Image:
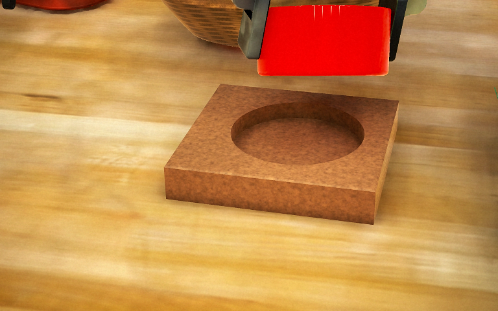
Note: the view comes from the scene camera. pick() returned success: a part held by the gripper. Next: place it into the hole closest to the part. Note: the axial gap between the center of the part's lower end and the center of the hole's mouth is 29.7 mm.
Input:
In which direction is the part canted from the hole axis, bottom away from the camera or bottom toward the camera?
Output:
toward
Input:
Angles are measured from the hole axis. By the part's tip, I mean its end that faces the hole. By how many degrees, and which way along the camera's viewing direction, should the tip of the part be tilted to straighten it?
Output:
24° away from the camera
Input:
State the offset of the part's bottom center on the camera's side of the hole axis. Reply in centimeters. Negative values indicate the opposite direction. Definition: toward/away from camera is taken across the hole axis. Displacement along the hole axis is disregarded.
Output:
-0.91
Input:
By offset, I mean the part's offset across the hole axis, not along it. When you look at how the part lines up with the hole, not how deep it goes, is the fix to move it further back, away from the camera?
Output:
No
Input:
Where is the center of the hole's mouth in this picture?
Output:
(297, 131)
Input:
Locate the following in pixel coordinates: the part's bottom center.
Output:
(322, 75)
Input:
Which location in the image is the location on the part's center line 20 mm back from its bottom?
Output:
(322, 38)
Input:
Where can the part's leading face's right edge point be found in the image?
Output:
(388, 75)
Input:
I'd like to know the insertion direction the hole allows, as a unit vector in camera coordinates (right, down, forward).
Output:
[0.02, 0.87, 0.49]
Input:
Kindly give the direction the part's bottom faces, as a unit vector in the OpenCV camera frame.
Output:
[0.00, 1.00, 0.09]
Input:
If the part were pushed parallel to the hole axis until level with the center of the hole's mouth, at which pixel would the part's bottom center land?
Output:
(321, 124)
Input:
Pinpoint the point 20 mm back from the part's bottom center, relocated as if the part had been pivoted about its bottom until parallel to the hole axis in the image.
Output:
(323, 41)
